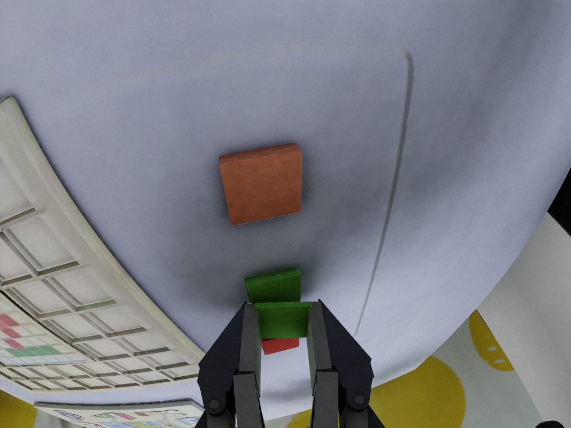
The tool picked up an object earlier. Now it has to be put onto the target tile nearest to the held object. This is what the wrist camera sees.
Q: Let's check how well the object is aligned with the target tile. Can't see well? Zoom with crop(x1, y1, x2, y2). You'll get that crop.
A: crop(200, 250, 320, 370)
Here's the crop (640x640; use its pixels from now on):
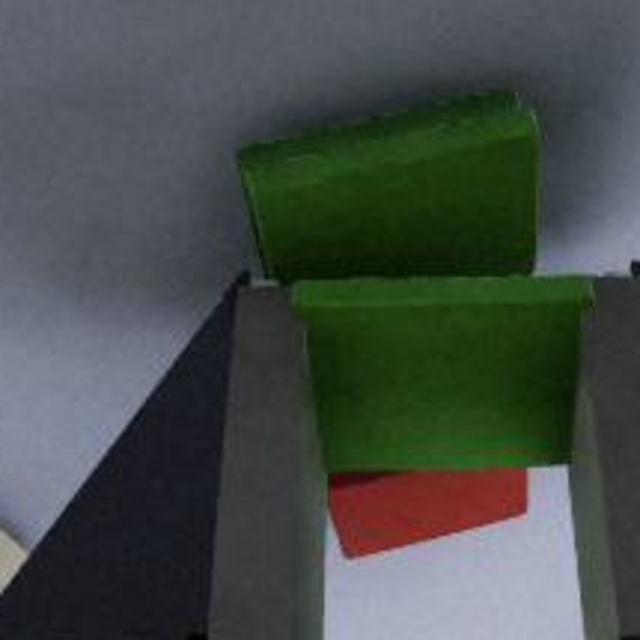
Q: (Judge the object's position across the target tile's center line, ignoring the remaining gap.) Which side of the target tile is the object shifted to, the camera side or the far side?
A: The far side, 5.7 mm.
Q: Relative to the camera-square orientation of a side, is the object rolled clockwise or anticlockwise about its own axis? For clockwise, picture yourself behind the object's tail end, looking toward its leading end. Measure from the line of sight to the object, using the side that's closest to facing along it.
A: clockwise
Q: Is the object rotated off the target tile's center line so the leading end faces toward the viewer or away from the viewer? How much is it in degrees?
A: away, 13°
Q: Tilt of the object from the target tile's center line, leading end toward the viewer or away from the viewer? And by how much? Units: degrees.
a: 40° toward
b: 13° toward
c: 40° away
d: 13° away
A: d
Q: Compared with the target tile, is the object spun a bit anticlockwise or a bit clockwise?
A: clockwise
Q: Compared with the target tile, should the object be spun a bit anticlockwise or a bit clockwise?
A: anticlockwise
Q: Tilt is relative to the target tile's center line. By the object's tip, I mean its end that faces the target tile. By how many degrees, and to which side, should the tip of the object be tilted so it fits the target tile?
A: 11° to the left
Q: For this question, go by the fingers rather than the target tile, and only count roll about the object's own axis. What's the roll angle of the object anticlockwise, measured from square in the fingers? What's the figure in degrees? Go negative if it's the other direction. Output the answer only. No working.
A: -1
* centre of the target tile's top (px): (405, 240)
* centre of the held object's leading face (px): (441, 367)
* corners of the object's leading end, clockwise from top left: (291, 277), (591, 271), (572, 442), (308, 448)
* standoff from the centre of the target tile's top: 10.8 mm
